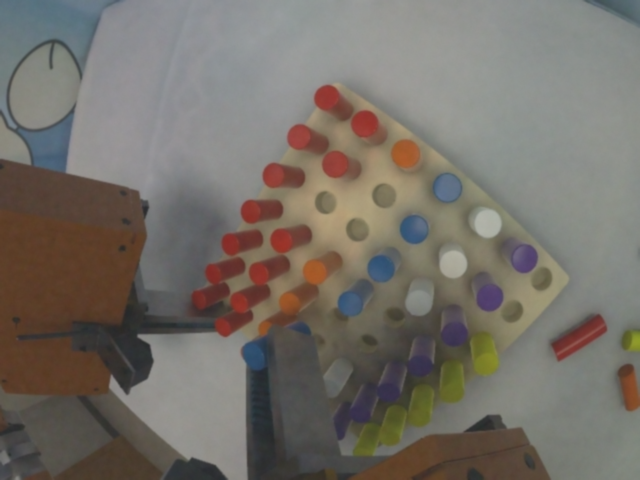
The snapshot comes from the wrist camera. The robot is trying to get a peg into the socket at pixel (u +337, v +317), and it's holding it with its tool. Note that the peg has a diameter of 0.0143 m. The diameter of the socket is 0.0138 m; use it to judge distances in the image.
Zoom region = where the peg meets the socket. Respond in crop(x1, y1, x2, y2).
crop(230, 250, 390, 410)
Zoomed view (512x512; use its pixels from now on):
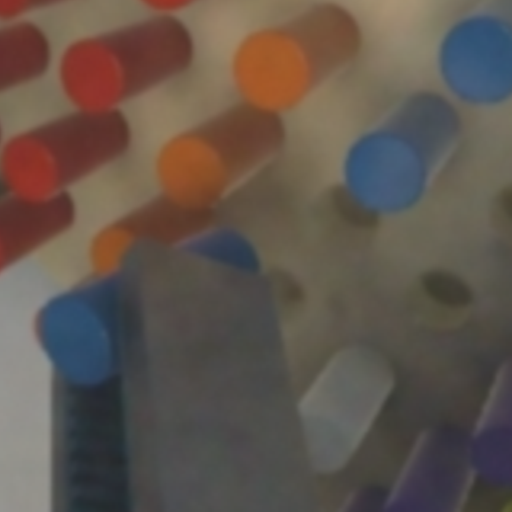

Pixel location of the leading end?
(228, 265)

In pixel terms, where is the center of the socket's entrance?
(345, 216)

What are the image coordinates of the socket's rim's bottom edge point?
(344, 247)

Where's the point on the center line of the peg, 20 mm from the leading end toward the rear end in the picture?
(158, 300)

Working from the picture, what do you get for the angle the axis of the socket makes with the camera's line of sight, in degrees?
28

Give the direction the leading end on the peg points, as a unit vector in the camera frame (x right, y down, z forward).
[0.51, -0.05, 0.86]

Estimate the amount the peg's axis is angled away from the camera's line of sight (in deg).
39

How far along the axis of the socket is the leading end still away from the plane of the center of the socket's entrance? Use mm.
36.2 mm

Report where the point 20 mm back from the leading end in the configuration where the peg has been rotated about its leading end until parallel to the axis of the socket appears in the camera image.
(175, 312)

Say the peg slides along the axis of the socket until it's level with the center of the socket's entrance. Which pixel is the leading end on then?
(301, 197)

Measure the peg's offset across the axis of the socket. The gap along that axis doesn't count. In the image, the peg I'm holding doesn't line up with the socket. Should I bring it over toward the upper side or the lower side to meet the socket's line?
lower

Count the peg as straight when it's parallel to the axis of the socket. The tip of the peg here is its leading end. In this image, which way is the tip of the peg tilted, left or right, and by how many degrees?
Right, 9 degrees

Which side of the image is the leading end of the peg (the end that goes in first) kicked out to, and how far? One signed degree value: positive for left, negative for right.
-9°

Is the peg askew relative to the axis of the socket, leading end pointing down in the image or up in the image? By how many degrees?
4° down

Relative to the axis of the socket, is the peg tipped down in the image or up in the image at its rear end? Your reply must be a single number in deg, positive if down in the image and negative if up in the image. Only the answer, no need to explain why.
-4
